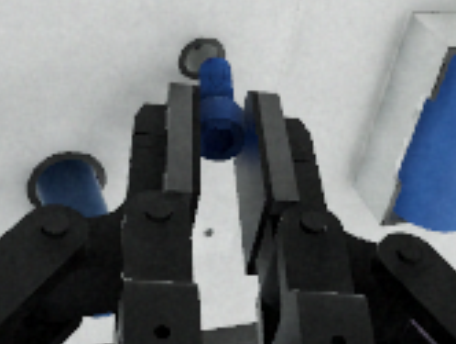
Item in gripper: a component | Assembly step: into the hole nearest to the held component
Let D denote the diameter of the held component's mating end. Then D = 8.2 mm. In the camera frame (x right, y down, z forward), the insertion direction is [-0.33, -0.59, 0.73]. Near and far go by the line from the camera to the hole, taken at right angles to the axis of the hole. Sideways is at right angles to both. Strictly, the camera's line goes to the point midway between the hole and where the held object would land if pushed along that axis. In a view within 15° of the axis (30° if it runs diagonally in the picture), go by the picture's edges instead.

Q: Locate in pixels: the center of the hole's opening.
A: (202, 59)
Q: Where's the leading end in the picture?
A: (215, 69)
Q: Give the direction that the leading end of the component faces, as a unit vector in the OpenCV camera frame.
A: [0.00, -0.62, 0.79]
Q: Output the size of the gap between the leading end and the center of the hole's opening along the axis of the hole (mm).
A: 4.3 mm
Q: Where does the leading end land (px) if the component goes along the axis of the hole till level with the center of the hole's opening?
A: (209, 60)
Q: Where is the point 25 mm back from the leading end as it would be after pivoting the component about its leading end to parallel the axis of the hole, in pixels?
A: (253, 127)
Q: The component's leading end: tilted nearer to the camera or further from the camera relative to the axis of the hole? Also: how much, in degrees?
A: further, 10°
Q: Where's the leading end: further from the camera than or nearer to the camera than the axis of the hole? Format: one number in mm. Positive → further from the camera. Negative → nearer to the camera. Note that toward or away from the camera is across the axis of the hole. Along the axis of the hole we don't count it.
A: +1.6
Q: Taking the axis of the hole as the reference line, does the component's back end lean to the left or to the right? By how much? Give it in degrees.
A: left, 17°
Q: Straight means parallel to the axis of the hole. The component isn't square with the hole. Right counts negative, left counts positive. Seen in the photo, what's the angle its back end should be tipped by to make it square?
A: -17°
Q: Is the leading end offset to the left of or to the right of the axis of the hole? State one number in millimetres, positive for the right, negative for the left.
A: +1.3
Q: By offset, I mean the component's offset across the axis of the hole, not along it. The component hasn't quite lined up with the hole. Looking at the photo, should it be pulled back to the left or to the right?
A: It should be pulled back to the left.
